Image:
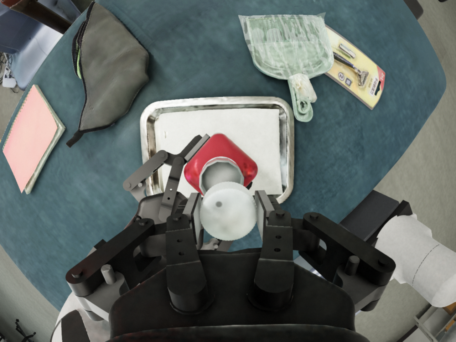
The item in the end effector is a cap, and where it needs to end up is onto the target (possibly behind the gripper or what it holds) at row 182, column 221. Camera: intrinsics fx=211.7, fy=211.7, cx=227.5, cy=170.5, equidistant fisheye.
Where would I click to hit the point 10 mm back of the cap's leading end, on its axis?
(228, 212)

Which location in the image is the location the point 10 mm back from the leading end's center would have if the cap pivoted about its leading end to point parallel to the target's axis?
(228, 211)

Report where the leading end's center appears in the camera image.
(228, 206)

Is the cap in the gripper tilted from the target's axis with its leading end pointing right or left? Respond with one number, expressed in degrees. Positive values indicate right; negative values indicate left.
1

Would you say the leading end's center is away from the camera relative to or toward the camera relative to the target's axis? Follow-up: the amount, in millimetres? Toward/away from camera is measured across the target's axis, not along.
18.4 mm away

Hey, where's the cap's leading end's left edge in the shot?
(201, 208)

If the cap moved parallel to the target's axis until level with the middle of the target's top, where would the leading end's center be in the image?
(227, 204)

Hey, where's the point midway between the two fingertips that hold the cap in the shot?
(228, 206)

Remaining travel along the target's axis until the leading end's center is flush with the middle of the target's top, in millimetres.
Hard to tell from nearly end-on: about 0 to 17 mm. A side view would settle it.

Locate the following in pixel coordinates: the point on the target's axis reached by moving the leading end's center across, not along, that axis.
(221, 184)

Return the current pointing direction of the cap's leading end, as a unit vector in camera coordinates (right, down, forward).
[-0.03, -0.21, 0.98]
